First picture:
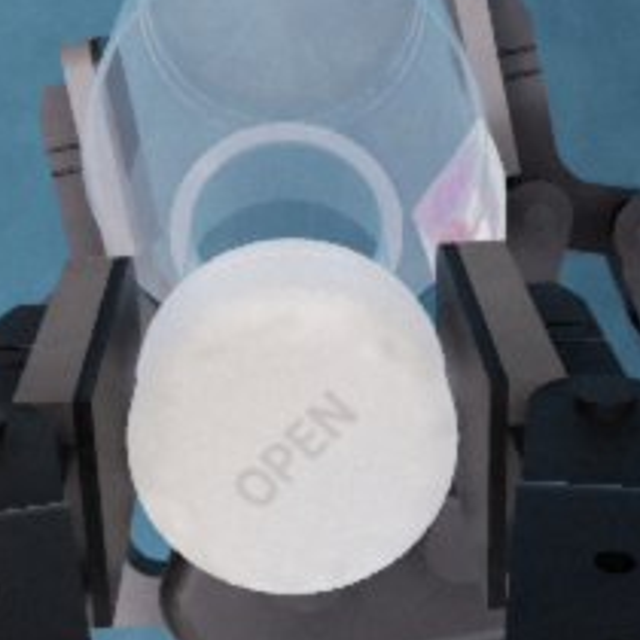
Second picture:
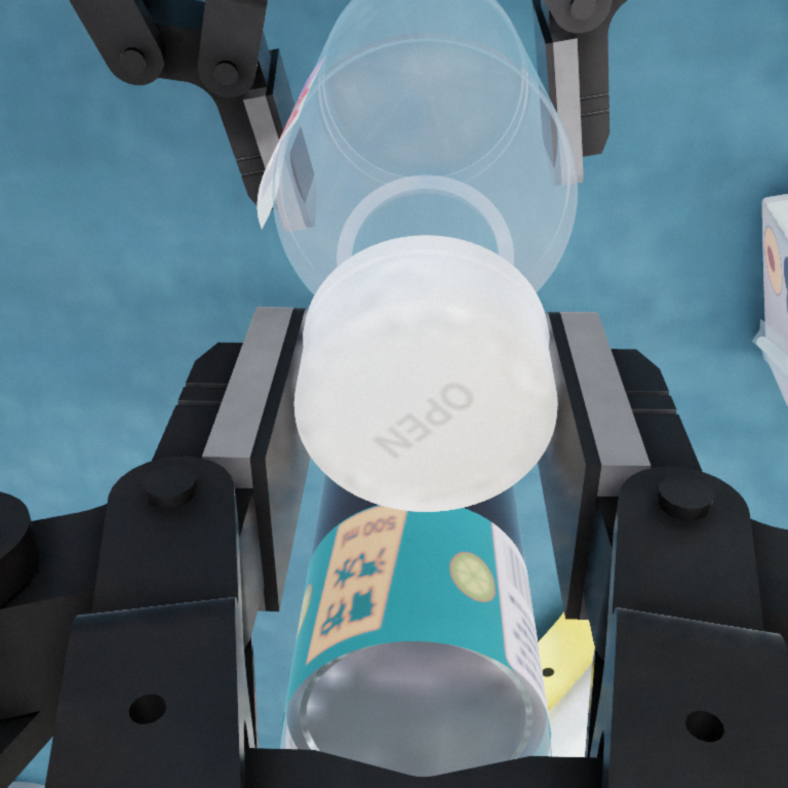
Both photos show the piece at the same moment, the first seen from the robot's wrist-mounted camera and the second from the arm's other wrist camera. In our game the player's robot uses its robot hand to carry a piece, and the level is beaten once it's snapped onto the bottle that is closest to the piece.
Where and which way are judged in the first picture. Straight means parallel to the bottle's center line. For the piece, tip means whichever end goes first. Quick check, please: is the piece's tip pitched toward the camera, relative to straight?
No

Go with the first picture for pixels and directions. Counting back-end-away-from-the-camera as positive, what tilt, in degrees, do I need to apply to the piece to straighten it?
7 degrees

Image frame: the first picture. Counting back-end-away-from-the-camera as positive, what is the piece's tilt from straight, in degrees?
-7 degrees

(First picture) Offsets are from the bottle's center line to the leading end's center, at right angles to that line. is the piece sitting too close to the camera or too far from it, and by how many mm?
too far from the camera, 2.8 mm

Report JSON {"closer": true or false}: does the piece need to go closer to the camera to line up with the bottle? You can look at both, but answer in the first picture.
{"closer": true}
